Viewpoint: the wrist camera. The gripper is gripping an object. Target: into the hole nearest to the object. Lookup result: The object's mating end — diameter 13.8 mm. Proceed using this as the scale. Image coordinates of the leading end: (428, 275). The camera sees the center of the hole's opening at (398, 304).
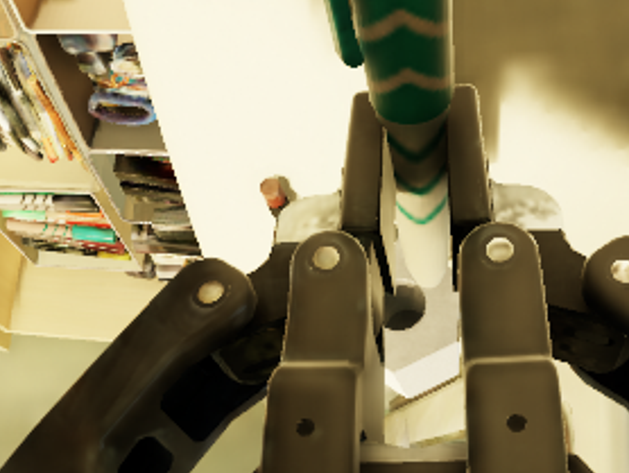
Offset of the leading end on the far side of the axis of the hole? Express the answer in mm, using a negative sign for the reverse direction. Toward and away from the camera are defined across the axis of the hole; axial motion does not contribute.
1.4
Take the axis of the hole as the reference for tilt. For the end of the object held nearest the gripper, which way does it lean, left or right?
right
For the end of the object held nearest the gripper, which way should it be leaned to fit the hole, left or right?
left
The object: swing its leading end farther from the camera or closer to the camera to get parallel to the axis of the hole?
Farther
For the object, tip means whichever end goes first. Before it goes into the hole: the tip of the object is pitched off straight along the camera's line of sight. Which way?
Toward the lens
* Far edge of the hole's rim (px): (392, 278)
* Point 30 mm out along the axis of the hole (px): (389, 275)
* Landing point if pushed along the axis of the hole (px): (431, 292)
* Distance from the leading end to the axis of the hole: 11.1 mm
